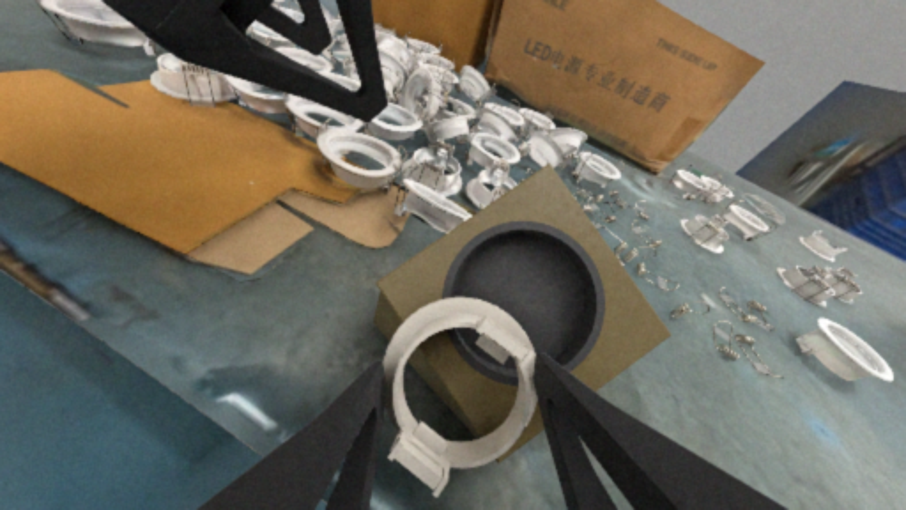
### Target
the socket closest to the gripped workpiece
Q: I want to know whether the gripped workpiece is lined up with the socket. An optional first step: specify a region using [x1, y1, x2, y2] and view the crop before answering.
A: [170, 60, 620, 510]
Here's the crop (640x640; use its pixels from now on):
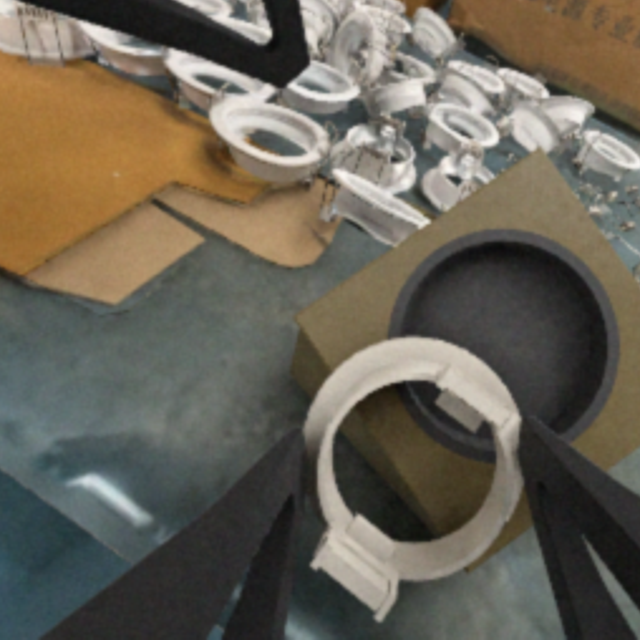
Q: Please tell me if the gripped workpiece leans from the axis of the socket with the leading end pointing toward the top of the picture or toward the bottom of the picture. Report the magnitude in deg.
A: Down, 5°
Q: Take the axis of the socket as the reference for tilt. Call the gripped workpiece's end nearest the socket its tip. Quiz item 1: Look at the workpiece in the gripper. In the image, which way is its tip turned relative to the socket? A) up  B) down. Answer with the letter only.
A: B
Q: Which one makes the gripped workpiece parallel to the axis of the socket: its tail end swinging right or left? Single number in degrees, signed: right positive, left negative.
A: 1
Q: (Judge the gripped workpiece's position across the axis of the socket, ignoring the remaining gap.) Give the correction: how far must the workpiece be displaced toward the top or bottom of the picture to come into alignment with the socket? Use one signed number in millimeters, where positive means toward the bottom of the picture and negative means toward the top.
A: -28.0 mm
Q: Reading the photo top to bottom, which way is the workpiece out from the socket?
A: Toward the bottom
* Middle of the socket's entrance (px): [504, 344]
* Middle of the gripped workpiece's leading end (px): [413, 449]
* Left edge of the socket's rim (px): [399, 345]
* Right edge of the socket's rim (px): [607, 344]
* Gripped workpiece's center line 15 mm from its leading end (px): [415, 468]
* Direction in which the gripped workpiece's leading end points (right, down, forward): [0.00, 0.13, 0.99]
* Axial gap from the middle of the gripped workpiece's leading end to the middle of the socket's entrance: 6.6 mm
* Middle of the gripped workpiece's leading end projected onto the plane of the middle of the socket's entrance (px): [412, 441]
